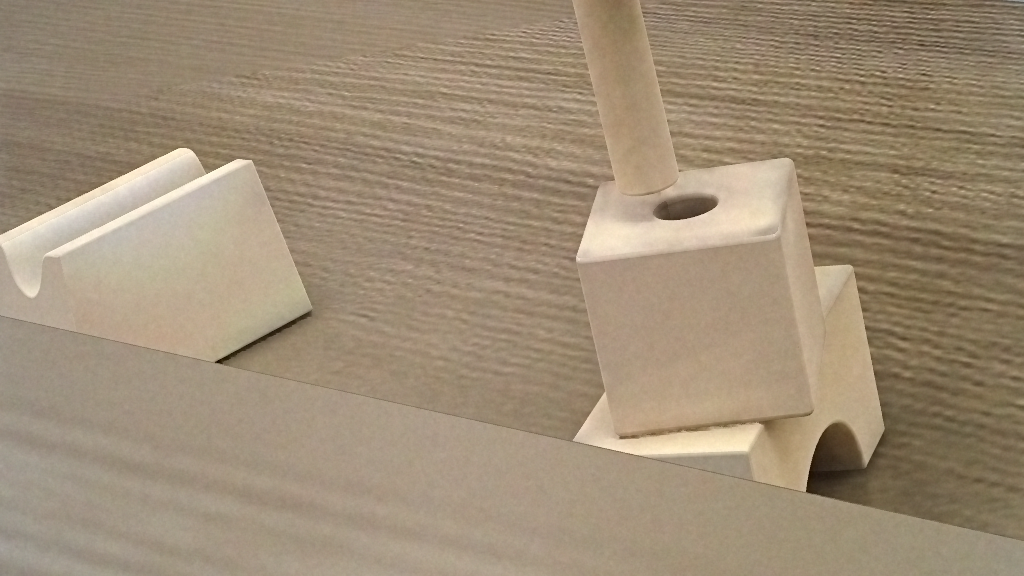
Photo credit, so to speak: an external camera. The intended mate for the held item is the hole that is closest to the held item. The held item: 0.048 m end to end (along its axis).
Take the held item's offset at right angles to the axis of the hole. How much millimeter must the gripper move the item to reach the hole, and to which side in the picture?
5 mm to the right
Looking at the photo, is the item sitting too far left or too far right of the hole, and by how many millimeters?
Too far left, 5 mm
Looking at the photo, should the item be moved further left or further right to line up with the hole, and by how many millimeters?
Further right, 5 mm
